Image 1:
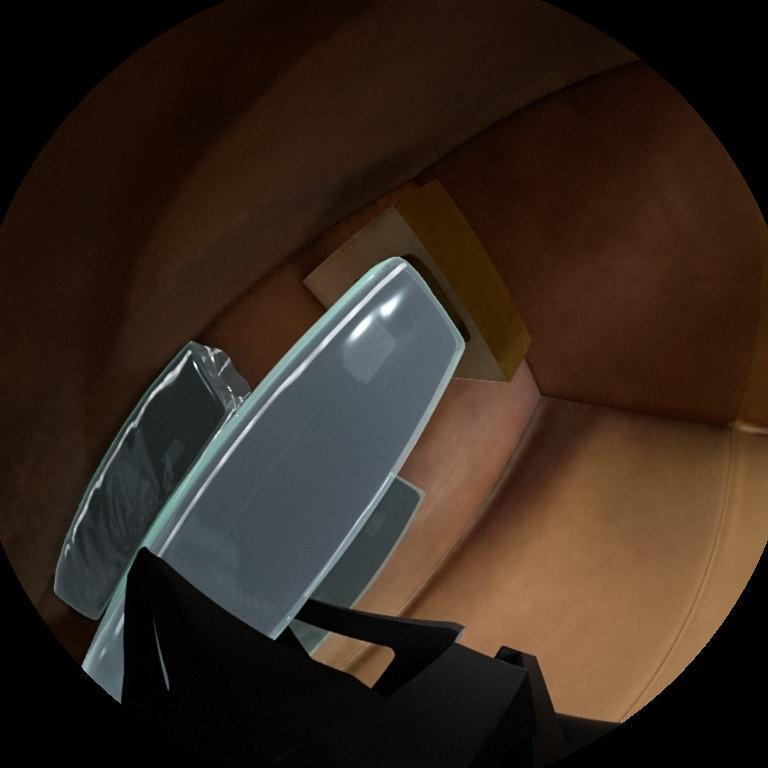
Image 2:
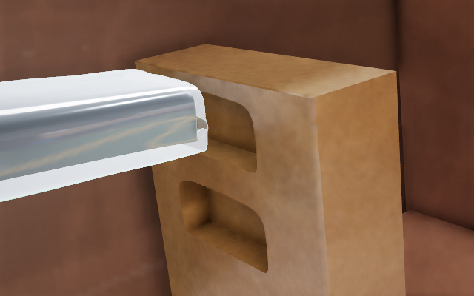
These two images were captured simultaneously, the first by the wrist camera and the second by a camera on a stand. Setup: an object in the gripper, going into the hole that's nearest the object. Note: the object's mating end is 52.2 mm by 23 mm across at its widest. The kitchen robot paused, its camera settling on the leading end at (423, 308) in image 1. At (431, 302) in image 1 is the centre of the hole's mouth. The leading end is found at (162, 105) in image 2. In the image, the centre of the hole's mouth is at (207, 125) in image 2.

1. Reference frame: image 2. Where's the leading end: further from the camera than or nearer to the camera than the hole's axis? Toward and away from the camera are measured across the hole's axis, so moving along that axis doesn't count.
Further
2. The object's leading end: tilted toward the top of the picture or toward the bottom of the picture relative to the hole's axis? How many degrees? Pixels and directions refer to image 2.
Down, 3.3 degrees
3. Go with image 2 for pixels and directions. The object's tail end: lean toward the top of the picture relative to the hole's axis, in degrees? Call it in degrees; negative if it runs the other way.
3.3
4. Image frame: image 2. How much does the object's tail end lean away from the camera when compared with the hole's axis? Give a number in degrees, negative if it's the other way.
-2.5
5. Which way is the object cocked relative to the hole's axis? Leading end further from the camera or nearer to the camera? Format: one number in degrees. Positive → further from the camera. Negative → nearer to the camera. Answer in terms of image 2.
2.5
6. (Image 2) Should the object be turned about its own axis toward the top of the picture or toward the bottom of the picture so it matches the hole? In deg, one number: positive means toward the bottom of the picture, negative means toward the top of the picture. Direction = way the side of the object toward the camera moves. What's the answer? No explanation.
-0.2
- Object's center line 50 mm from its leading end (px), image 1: (351, 400)
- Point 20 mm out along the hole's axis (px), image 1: (407, 329)
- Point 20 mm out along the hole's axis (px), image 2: (158, 141)
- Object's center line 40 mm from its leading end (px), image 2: (51, 129)
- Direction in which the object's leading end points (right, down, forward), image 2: [0.79, -0.21, 0.58]
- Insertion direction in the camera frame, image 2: [0.80, -0.27, 0.54]
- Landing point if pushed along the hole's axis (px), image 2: (196, 96)
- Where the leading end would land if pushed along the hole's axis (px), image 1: (439, 290)
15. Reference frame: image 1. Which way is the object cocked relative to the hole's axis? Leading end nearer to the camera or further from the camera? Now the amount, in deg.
Further, 3.1 degrees
